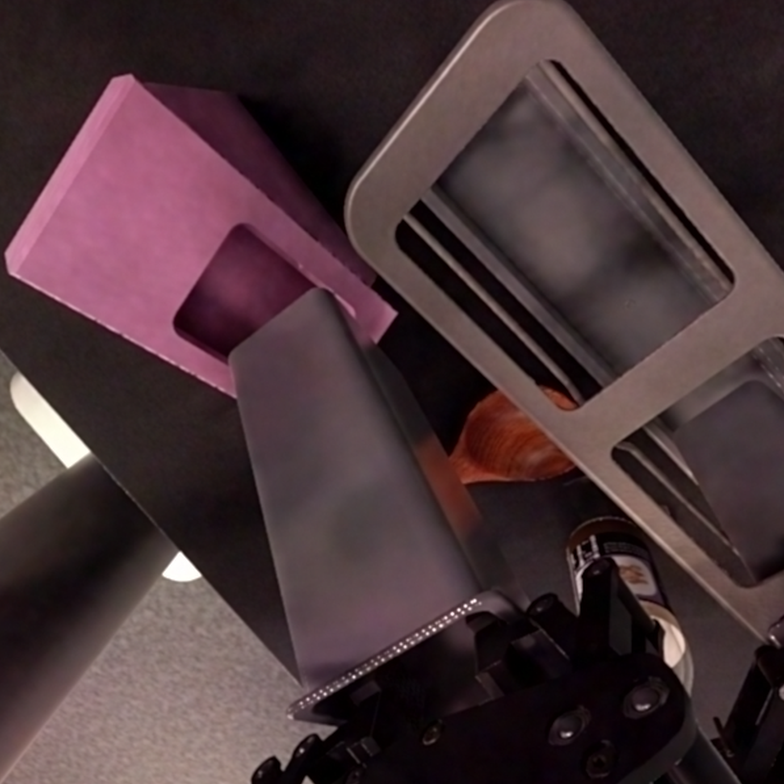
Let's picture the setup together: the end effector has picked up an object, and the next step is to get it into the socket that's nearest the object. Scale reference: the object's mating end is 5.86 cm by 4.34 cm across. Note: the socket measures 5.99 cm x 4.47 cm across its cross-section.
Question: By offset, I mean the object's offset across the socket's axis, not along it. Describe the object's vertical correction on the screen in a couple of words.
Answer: Move it up
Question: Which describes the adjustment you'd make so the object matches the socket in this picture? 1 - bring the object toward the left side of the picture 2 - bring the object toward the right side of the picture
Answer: 1
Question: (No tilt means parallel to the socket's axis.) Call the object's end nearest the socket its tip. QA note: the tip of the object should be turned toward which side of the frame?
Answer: Left
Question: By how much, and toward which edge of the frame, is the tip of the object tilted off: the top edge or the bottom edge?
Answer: 16° toward the top edge
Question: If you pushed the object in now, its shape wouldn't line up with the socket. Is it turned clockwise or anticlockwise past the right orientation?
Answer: It's turned clockwise past it.
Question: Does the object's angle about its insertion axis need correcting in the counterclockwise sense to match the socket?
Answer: Yes.
